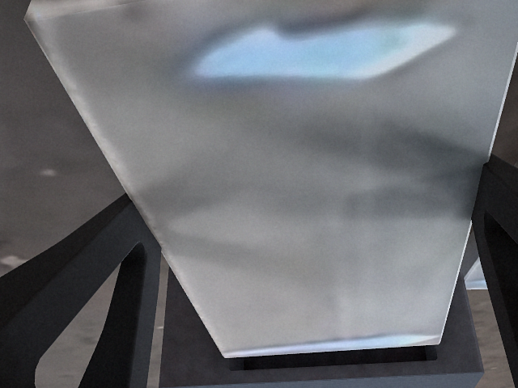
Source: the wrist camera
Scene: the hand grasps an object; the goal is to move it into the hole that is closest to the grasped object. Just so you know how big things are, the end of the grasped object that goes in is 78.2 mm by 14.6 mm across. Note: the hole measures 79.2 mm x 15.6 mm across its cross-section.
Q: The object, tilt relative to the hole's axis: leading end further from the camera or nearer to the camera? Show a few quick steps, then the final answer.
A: If it were straight, the object would be seen about 18° from end-on
It's seen about 22° from end-on
Its tail end leans 22 - 18 = 4° further from the camera, so its leading end points nearer to the camera
Answer: nearer

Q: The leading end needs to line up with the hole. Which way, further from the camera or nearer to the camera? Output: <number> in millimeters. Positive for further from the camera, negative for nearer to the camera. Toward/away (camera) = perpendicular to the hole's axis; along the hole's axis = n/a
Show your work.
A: Leading end at x=326, y=333, hole at x=329, y=345
Gap along the axis ≈ 13.2 mm
Pushed straight in, it lands at x=328, y=344
Its miss has a component of 1.3 px further from the camera
Scale that way ≈ 2.56 px/mm
Offset = 1.3 / 2.56 = 0.5 mm
Answer: -0.5

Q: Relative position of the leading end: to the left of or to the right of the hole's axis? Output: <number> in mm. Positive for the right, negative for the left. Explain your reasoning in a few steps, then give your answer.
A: Leading end at x=326, y=333, hole at x=329, y=345
Gap along the axis ≈ 13.2 mm
Pushed straight in, it lands at x=328, y=344
Its miss has a component of 0.2 px to the left
Scale that way ≈ 2.59 px/mm
Offset = 0.2 / 2.59 = 0.1 mm
Answer: -0.1
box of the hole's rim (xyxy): [228, 319, 437, 371]
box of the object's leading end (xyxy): [223, 307, 438, 359]
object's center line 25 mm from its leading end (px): x=321, y=305
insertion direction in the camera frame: [0.16, 0.52, 0.84]
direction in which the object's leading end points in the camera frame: [0.17, 0.58, 0.80]
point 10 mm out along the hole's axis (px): x=327, y=337
